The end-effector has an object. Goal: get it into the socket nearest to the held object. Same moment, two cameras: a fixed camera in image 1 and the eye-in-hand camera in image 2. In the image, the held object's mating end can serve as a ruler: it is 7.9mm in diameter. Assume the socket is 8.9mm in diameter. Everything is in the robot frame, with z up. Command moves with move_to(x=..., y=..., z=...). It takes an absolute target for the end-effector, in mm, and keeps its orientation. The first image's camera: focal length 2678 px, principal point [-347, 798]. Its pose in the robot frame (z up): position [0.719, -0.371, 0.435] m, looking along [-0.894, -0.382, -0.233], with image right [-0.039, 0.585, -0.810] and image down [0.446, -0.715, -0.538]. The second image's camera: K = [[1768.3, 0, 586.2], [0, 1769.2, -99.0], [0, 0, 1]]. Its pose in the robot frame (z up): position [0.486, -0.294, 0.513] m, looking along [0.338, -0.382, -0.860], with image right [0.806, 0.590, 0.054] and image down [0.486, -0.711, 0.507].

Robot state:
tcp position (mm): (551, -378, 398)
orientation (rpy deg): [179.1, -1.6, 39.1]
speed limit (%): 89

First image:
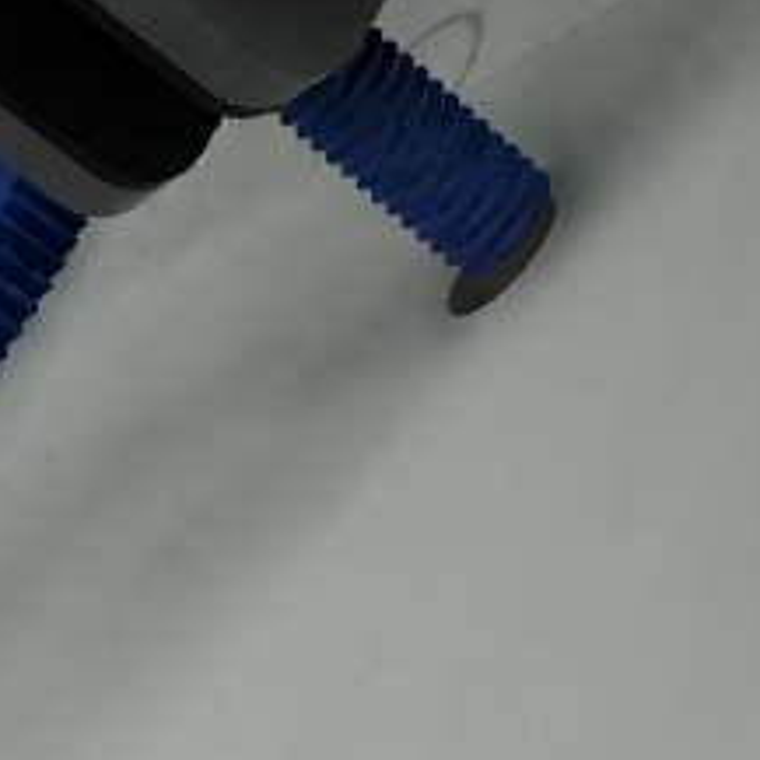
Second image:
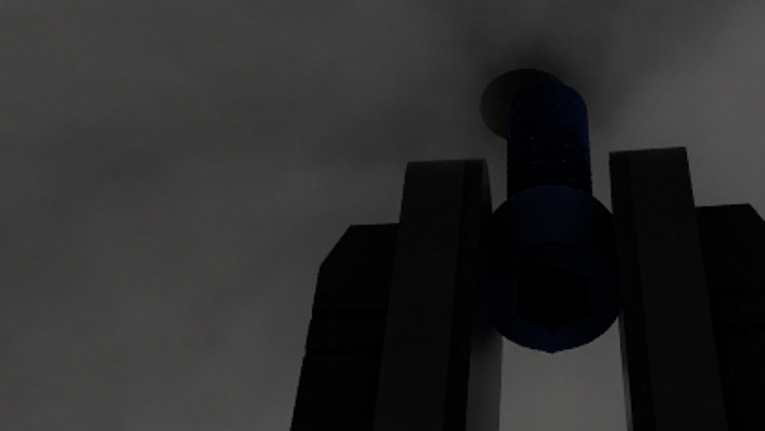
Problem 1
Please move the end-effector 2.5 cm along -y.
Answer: move_to(x=551, y=-403, z=398)
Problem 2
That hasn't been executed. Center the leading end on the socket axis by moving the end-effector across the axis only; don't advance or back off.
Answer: move_to(x=550, y=-380, z=398)
